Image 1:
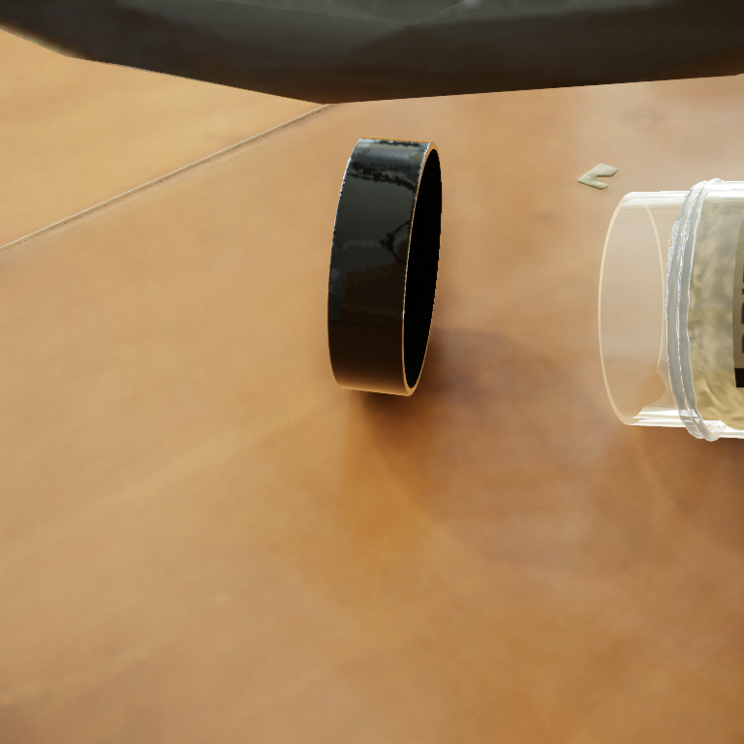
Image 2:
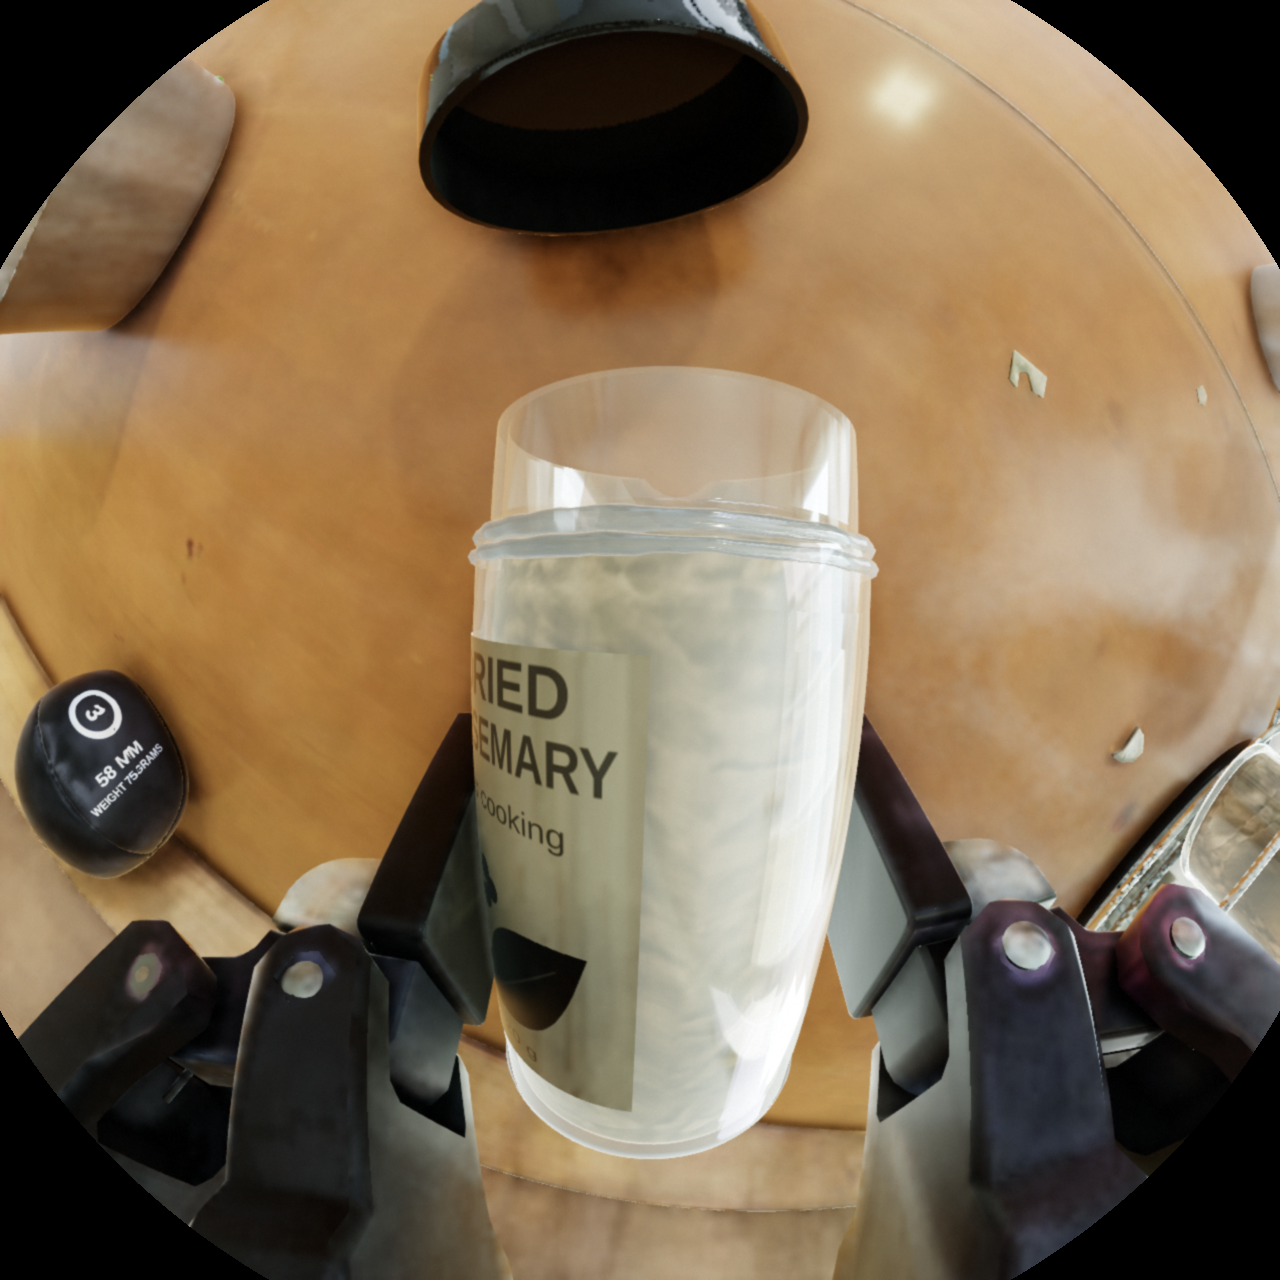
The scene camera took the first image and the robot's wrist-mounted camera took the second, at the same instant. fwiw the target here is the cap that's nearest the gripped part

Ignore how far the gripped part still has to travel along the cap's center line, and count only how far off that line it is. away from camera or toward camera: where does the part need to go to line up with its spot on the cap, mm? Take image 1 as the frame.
toward camera, 3.5 mm
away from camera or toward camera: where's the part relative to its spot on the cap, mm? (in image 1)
away from camera, 3.5 mm
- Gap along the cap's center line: 36.5 mm
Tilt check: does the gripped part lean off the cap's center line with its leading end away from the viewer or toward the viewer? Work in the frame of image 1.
Away
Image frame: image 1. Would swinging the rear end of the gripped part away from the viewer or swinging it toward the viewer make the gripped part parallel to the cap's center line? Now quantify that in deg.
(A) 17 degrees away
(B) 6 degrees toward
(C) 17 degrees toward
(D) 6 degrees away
A
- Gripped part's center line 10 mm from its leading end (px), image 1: (691, 309)
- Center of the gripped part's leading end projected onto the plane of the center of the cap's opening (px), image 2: (626, 172)
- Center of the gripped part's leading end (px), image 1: (633, 309)
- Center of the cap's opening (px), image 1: (423, 269)
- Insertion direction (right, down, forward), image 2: [-0.16, -0.94, -0.31]
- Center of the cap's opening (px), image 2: (617, 154)
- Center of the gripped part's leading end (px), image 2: (676, 442)
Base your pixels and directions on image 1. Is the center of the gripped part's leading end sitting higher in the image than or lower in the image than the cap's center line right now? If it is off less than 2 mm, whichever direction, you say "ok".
Lower
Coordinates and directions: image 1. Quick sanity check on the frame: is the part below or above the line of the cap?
Below
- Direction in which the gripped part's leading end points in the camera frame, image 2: [0.03, -1.00, -0.08]
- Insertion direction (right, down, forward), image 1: [-0.98, -0.10, 0.15]
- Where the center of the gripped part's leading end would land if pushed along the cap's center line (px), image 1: (424, 288)
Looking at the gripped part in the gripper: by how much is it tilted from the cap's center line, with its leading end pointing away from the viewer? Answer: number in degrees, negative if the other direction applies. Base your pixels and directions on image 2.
15
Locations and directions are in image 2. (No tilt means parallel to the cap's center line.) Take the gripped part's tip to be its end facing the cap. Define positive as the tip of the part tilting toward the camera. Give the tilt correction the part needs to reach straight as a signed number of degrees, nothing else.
15
